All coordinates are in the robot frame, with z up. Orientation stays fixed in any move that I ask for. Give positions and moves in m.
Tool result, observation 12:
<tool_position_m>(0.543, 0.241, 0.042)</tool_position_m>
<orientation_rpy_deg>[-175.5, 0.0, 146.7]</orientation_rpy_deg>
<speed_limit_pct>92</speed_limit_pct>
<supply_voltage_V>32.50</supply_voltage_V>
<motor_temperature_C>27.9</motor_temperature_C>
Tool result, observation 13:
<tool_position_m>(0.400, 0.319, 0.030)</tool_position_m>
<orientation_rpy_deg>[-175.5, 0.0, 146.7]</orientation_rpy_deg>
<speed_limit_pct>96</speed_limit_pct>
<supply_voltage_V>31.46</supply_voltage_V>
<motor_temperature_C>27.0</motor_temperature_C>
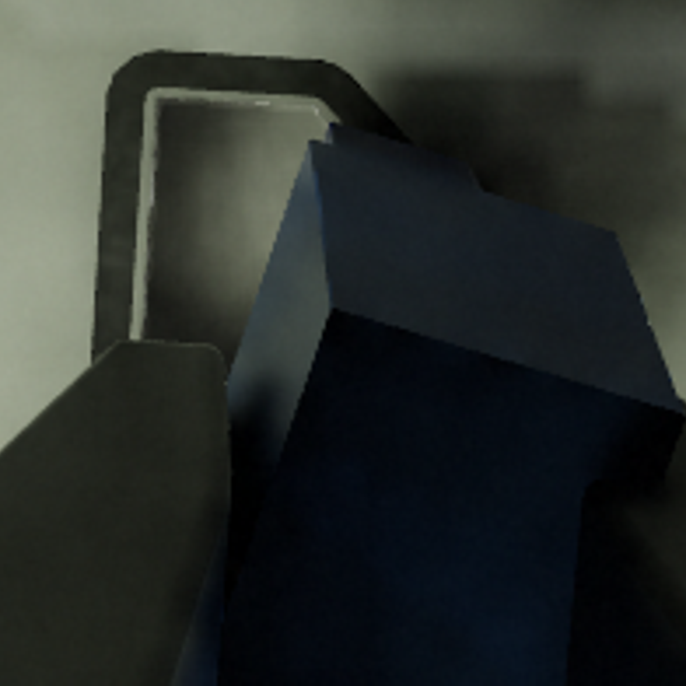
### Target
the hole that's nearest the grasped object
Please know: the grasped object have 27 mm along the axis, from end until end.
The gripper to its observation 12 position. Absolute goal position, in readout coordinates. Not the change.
(0.543, 0.241, 0.042)

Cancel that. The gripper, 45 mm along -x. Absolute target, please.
(0.355, 0.319, 0.030)
